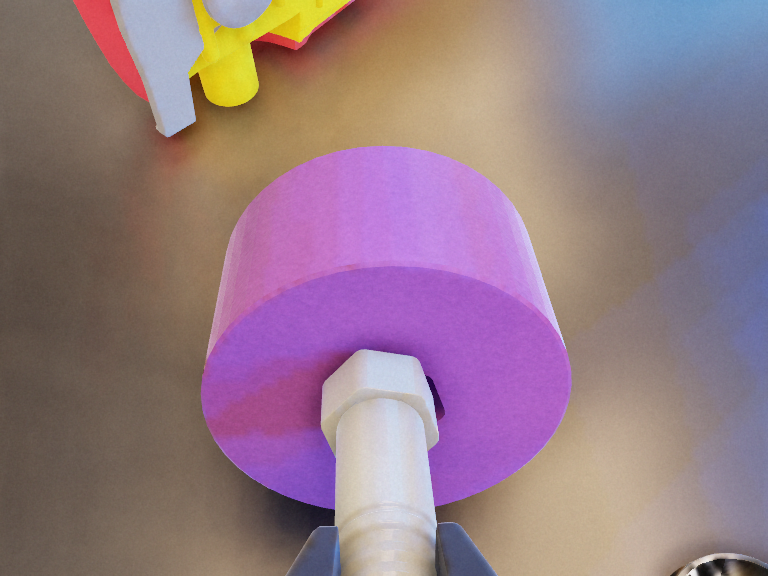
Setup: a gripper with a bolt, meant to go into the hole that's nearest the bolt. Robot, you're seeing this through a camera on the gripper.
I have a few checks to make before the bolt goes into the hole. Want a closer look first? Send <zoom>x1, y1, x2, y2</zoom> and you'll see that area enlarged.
<zoom>100, 136, 540, 576</zoom>
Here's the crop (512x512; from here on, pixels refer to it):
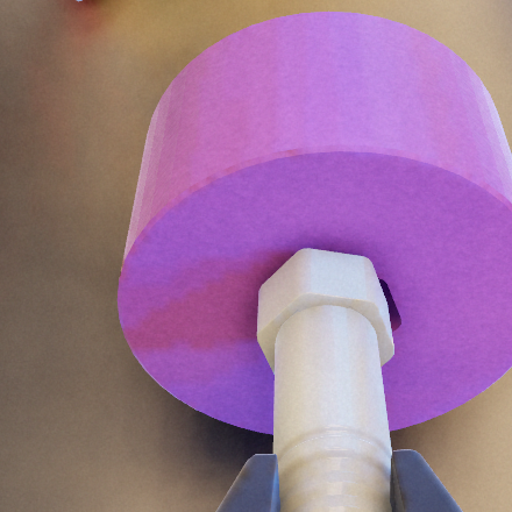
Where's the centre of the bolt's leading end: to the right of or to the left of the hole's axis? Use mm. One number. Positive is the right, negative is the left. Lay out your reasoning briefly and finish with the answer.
Leading end at (323, 298), hole at (335, 316)
Gap along the axis ≈ 3.0 mm
Pushed straight in, it lands at (323, 284)
Its miss has a component of 10.0 px to the left
Scale that way ≈ 6.1 px/mm
Offset = 10.0 / 6.1 = 1.6 mm
So: -1.6
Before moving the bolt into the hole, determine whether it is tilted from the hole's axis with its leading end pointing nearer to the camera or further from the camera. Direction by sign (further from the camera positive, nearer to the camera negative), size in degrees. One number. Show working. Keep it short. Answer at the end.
If it were straight, the bolt would be seen about 48° from end-on
It's seen about 39° from end-on
Its tail end leans 48 - 39 = 9° nearer to the camera, so its leading end points further from the camera
So: +9
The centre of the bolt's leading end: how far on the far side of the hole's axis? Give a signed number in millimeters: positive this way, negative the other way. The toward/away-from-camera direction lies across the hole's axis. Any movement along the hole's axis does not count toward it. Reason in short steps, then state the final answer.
Leading end at (323, 298), hole at (335, 316)
Gap along the axis ≈ 3.0 mm
Pushed straight in, it lands at (323, 284)
Its miss has a component of 32.6 px nearer to the camera
Scale that way ≈ 4.14 px/mm
Offset = 32.6 / 4.14 = 7.9 mm
So: -7.9
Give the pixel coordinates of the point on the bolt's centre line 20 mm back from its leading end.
(328, 389)
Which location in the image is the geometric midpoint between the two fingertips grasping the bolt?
(334, 492)
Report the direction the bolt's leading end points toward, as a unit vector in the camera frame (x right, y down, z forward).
[-0.04, -0.51, 0.86]
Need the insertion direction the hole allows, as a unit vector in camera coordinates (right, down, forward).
[-0.05, -0.64, 0.77]
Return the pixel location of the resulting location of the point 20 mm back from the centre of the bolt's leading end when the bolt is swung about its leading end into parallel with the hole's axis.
(329, 404)
